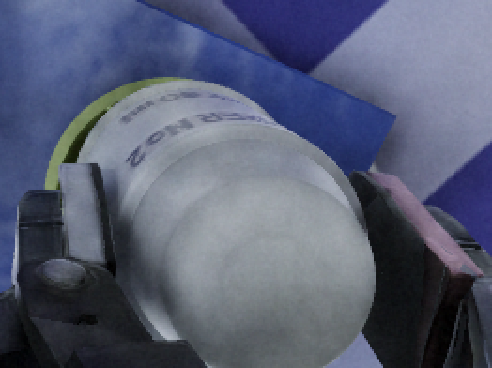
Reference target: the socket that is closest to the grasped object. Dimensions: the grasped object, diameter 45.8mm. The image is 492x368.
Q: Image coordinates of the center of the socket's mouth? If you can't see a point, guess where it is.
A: x=165, y=197
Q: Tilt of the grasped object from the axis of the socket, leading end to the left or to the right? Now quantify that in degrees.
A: Right, 0.2°
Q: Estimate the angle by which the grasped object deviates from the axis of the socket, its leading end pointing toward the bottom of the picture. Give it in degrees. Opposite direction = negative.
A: 3.4
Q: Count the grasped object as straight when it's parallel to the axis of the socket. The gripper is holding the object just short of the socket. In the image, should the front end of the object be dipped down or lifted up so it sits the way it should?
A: up
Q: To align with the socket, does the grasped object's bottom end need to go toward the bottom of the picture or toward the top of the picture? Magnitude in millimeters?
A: Down, 4.8 mm
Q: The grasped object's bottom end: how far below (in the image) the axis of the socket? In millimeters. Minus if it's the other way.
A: -4.8
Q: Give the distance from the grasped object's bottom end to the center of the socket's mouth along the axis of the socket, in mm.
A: 14.5 mm
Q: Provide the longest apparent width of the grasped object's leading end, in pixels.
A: 226 px
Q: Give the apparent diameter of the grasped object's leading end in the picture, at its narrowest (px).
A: 219 px
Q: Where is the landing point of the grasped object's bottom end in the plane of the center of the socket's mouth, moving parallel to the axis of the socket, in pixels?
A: x=173, y=176
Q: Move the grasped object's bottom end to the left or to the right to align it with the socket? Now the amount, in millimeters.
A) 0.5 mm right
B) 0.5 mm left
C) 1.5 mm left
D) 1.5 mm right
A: C
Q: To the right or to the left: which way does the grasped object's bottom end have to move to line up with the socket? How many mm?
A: Left, 1.5 mm
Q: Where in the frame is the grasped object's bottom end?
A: x=184, y=191
